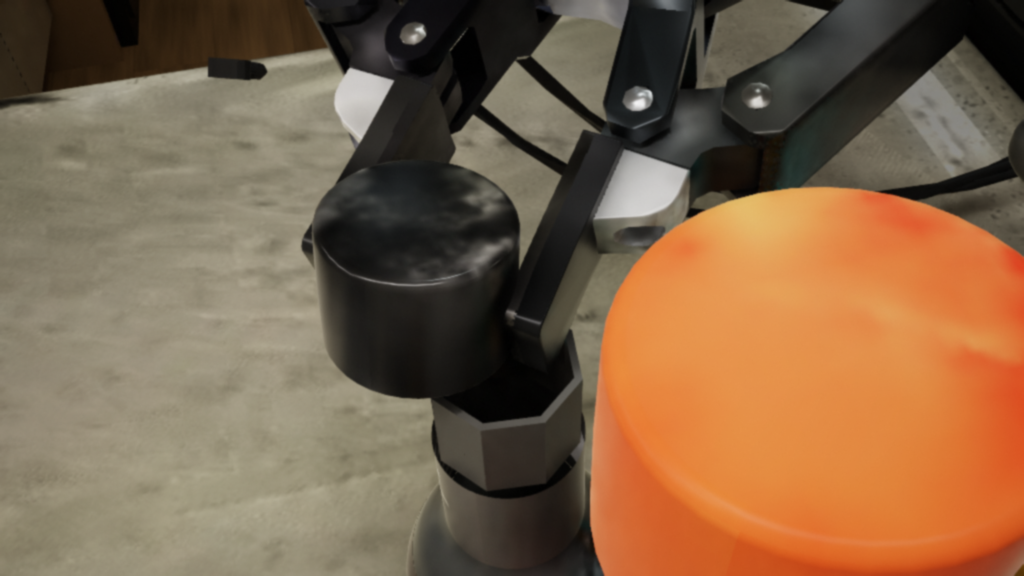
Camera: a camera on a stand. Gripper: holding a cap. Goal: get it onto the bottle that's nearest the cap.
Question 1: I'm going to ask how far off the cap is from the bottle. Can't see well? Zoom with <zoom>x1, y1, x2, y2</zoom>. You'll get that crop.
<zoom>210, 26, 760, 576</zoom>
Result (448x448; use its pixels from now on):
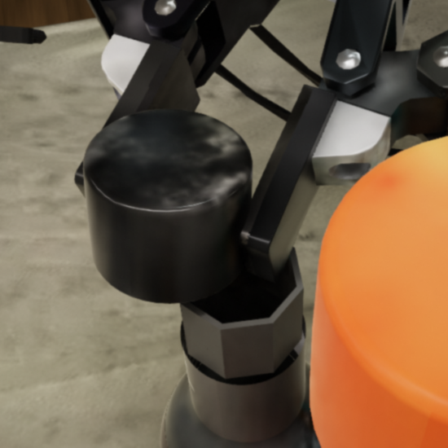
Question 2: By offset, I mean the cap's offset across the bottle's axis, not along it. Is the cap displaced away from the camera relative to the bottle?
Yes
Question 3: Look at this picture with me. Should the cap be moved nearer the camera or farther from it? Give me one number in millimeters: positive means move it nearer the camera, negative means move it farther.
+3.9 mm
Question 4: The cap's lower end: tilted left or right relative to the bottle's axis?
left
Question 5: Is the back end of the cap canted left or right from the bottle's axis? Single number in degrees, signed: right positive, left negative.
6
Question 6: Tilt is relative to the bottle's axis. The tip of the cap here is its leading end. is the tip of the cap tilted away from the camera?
no
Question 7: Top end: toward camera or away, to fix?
toward
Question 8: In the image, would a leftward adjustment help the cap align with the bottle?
No
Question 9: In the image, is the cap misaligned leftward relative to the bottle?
Yes
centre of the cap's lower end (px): (170, 245)
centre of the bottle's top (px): (238, 274)
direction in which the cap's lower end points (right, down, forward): [-0.05, 0.74, 0.67]
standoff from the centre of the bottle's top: 7.8 mm
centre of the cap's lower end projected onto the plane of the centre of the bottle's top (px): (174, 267)
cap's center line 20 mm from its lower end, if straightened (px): (160, 181)
